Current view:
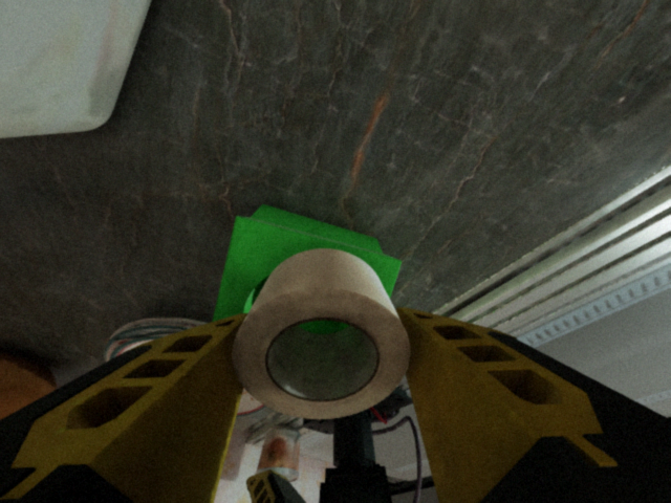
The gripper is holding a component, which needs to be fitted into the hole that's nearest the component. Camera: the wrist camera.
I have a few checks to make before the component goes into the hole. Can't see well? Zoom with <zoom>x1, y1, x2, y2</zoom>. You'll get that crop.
<zoom>160, 160, 430, 430</zoom>
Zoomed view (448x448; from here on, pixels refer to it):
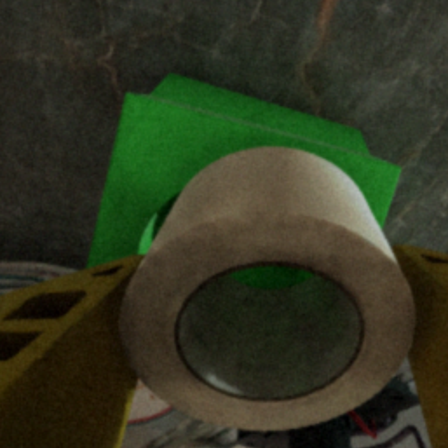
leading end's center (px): (272, 240)
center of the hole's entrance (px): (234, 265)
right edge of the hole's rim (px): (323, 249)
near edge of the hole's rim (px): (222, 175)
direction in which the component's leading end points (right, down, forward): [-0.04, -0.36, 0.93]
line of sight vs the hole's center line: 27°
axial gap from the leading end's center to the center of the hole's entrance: 12 mm
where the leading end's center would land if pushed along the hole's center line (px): (268, 226)
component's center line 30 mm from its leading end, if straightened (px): (286, 291)
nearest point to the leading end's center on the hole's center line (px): (234, 282)
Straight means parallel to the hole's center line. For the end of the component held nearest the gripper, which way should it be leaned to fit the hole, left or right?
right
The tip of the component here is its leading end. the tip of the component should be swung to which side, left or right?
left
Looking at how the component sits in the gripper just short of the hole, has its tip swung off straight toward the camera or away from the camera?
Its tip has swung 12° toward the camera.
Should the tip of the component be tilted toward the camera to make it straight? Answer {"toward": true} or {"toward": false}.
{"toward": false}
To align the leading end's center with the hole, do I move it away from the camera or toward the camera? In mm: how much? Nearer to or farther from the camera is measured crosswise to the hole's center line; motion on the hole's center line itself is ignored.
away, 12 mm
